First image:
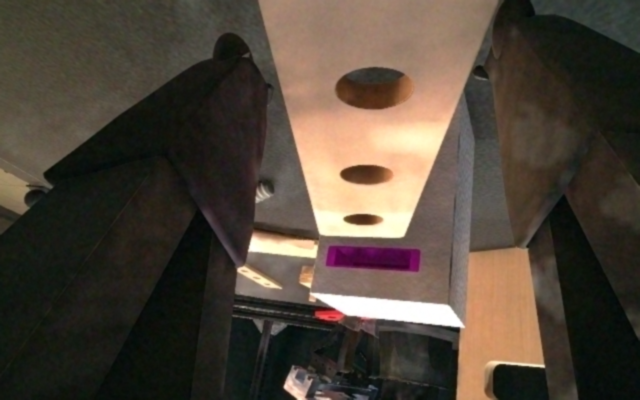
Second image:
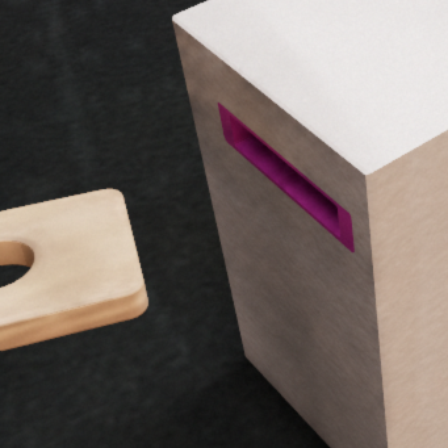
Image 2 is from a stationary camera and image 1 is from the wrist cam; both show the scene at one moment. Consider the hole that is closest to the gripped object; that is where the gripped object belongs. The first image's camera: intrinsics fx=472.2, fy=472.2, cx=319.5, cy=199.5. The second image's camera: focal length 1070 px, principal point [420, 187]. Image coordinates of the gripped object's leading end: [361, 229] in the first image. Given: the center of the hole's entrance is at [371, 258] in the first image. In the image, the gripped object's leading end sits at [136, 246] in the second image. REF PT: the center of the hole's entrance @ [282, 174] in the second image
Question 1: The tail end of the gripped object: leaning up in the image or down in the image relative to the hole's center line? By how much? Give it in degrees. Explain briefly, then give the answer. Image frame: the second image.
Leading end at [136, 246]
10 mm back along its center line: [71, 261]
If it were straight, that would be at [78, 277]
The difference has a component of 17.9 px up in the image
At about 6.49 px/mm, that's 17.9 / 6.49 = 2.8 mm
Its tail end leans asin(2.8 / 10) = 16° that way, so its leading end points down in the image
=> up, 16°
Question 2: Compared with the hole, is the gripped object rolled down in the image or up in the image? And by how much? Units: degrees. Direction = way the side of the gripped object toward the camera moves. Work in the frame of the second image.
up, 6°
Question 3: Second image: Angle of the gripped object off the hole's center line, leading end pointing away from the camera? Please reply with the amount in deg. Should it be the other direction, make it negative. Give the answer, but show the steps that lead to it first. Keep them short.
If it were straight, the gripped object would be seen about 77° from end-on
It's seen about 89° from end-on
Its tail end leans 89 - 77 = 12° away from the camera, so its leading end points toward the camera
=> -12
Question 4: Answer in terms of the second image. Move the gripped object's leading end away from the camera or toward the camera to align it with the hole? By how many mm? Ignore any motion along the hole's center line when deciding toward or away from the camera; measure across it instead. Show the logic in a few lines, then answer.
The second image: leading end at [136, 246], hole at [282, 174]
The first image: leading end at [361, 229], hole at [371, 258]
Let g be the gap along the axis, d the offset away from the second image's camera, and s the offset downward in the second image
s ≈ -1.1 mm
In the second image it looks 25.7 mm out along the axis: 0.93 g + 0.37 d = 25.7
In the first image it looks 4.5 mm across the axis (right is positive): 1.0 d + 0.09 s = 4.5
Solving: g = 25.8 mm, d = 4.6 mm
=> toward, 4.6 mm
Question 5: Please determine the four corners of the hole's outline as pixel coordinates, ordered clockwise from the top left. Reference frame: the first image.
[336, 247], [411, 250], [409, 269], [333, 264]
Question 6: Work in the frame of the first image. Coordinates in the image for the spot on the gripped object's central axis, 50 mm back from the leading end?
[365, 176]
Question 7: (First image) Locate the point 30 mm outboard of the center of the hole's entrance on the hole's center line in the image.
[345, 232]
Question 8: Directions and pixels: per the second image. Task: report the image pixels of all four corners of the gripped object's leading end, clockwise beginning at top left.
[120, 185], [147, 287], [153, 313], [126, 210]
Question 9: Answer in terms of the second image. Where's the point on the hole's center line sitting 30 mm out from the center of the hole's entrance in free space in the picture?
[121, 262]
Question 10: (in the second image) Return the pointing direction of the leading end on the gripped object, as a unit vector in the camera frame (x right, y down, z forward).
[0.93, -0.22, 0.28]
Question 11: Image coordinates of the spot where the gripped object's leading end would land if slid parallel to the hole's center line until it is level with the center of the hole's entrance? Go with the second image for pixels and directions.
[270, 173]
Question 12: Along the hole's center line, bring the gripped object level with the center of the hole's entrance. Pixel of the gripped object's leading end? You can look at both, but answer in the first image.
[382, 252]
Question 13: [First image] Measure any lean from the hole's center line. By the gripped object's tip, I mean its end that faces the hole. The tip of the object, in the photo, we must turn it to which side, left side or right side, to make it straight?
right
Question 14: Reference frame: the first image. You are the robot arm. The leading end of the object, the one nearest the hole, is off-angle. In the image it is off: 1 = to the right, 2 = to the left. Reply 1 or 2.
2
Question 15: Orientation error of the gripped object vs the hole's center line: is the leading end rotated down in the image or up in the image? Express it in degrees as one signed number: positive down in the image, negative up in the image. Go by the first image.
-7
